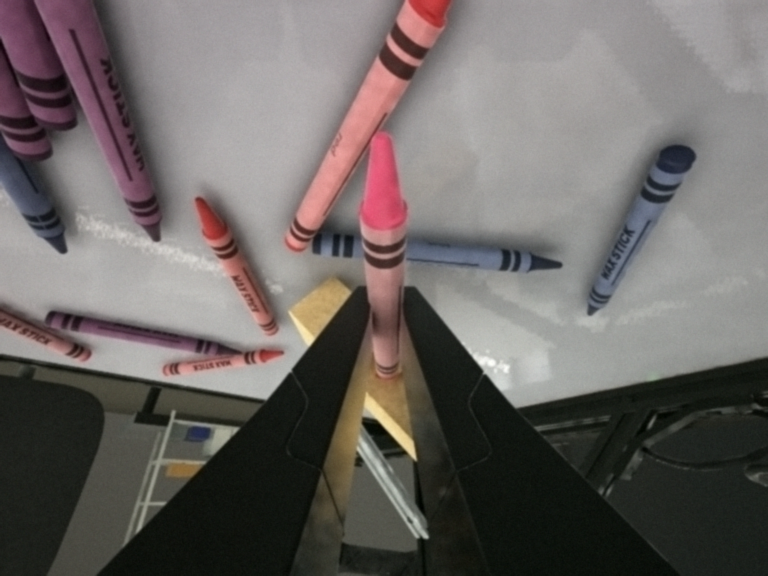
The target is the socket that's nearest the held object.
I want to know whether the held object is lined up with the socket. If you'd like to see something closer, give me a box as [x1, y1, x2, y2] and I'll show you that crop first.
[350, 330, 450, 430]
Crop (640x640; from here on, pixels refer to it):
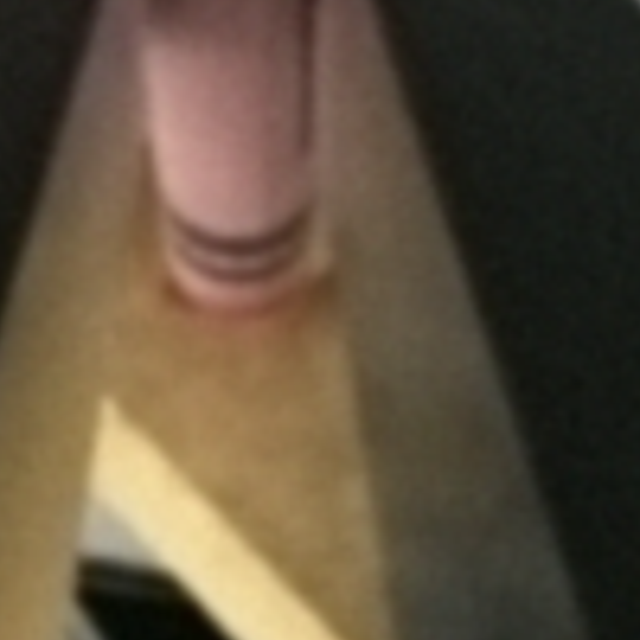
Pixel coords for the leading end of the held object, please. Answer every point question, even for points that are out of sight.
(240, 252)
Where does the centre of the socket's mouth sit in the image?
(233, 206)
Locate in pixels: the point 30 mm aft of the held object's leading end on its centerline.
(234, 22)
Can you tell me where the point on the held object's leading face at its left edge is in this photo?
(167, 256)
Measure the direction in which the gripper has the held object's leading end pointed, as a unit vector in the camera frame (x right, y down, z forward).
[0.02, 0.53, 0.85]
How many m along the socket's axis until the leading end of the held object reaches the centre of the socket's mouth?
0.0012 m
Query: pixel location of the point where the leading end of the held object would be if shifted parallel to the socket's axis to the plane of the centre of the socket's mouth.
(241, 258)
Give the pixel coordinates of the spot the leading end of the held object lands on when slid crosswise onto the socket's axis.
(232, 199)
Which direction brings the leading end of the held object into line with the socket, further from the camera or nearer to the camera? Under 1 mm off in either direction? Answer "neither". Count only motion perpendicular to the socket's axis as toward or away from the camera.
further
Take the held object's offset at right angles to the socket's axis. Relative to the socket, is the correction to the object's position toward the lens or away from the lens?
Away from the lens
